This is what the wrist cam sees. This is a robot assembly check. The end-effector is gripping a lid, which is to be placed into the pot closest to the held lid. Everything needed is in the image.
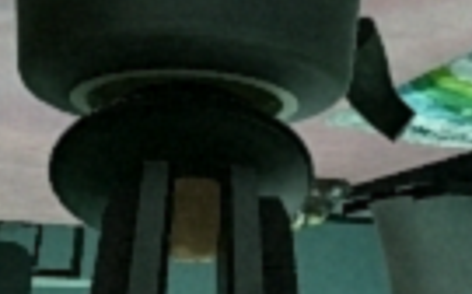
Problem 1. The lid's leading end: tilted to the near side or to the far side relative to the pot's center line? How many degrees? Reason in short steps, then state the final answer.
If it were straight, the lid would be seen about 77° from end-on
It's seen about 55° from end-on
Its back end leans 77 - 55 = 22° to the near side, so its leading end points to the far side
So: Far side, 22°

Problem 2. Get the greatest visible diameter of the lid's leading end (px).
174 px

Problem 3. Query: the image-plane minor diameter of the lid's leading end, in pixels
104 px

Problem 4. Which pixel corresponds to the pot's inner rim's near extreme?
(185, 75)

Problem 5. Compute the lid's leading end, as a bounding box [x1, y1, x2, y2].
[96, 80, 269, 184]

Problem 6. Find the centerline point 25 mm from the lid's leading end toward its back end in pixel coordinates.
(179, 234)

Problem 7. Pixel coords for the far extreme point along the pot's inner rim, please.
(183, 129)

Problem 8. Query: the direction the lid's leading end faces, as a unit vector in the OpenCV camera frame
[0.00, -0.66, 0.75]

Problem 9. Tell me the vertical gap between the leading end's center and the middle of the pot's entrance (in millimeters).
9.4 mm

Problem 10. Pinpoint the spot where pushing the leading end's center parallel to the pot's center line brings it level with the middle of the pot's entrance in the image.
(184, 99)
